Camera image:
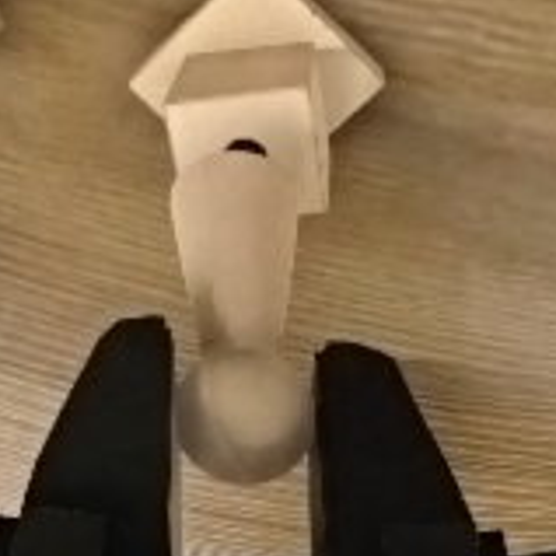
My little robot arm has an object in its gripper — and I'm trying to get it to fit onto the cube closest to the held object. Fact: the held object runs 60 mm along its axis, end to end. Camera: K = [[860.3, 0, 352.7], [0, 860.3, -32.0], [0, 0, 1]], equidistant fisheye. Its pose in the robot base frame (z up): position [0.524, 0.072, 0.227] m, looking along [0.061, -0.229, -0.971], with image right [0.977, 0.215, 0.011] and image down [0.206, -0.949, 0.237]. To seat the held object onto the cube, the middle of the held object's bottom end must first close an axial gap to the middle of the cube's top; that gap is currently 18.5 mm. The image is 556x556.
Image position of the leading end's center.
[235, 201]
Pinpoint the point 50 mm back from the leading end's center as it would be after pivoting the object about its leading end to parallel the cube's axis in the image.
[195, 374]
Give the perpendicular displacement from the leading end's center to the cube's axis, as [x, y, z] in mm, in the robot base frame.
[0.1, -0.3, 0.0]
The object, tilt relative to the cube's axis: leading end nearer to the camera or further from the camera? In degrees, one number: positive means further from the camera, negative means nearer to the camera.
-8
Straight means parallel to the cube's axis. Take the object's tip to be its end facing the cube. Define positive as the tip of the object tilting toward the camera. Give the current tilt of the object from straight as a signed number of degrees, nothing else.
8
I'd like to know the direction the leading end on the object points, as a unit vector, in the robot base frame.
[-0.16, 0.15, -0.98]
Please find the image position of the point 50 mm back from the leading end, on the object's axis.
[244, 416]
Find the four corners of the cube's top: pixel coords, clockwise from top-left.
[159, 101], [310, 86], [329, 213], [186, 225]
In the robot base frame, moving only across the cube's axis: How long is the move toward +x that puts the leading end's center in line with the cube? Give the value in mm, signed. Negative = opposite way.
+0.1
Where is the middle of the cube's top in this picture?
[245, 159]
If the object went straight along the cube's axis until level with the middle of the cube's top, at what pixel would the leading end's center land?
[245, 158]
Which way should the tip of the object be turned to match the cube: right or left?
Right
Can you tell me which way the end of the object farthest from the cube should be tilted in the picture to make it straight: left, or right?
Left
